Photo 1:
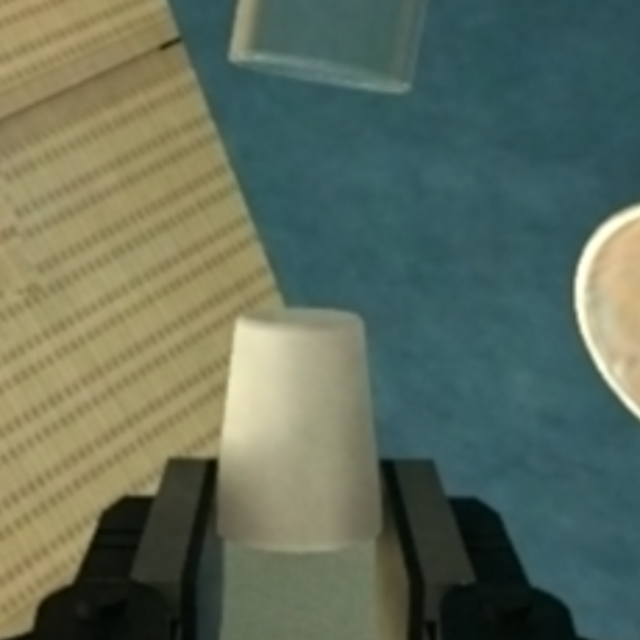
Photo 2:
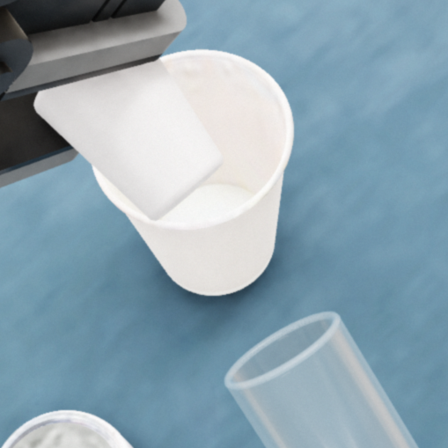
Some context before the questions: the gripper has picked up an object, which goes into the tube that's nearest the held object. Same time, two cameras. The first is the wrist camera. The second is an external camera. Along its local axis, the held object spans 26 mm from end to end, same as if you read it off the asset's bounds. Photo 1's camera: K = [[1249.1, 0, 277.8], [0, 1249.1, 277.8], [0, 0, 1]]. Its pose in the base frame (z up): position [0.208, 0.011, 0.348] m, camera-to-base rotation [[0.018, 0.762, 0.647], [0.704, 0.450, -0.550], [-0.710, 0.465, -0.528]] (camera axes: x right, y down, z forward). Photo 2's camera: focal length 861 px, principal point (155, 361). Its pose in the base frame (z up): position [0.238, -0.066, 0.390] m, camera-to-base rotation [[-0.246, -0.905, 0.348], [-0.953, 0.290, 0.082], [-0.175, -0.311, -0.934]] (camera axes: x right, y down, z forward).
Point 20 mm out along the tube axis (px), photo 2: (213, 240)
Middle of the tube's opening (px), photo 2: (279, 347)
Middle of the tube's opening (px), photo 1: (319, 77)
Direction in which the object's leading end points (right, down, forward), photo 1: [0.01, -1.00, -0.10]
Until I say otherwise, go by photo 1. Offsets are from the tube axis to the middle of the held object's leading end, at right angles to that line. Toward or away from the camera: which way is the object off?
Away from the camera
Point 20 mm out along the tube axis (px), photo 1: (288, 249)
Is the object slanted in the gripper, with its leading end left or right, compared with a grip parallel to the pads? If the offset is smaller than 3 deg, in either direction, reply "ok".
ok
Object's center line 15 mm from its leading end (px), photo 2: (128, 118)
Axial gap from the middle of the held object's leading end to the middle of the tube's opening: 28.0 mm
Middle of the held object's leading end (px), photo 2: (189, 192)
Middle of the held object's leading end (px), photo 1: (299, 315)
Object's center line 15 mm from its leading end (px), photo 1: (298, 438)
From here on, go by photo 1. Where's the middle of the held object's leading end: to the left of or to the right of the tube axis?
Right
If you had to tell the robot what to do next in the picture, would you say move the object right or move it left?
I'd say move it left.
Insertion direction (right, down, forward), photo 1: [0.17, -0.98, -0.10]
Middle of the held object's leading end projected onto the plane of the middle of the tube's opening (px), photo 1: (341, 83)
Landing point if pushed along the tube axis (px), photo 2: (279, 337)
